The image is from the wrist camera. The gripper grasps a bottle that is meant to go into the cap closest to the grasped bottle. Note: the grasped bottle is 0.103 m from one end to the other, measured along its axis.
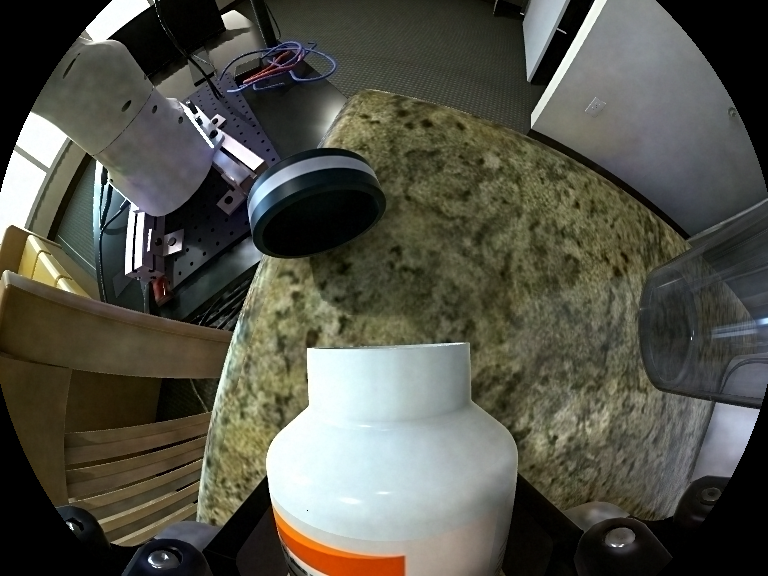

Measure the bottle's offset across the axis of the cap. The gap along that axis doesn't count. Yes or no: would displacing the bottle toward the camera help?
No
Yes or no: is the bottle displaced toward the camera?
Yes
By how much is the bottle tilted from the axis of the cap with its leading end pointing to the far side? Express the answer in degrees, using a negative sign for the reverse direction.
-0.8
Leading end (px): [388, 346]
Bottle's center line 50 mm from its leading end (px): [394, 547]
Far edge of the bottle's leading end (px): [385, 345]
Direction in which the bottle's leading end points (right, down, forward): [-0.03, -0.98, 0.20]
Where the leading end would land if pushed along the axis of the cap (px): [331, 191]
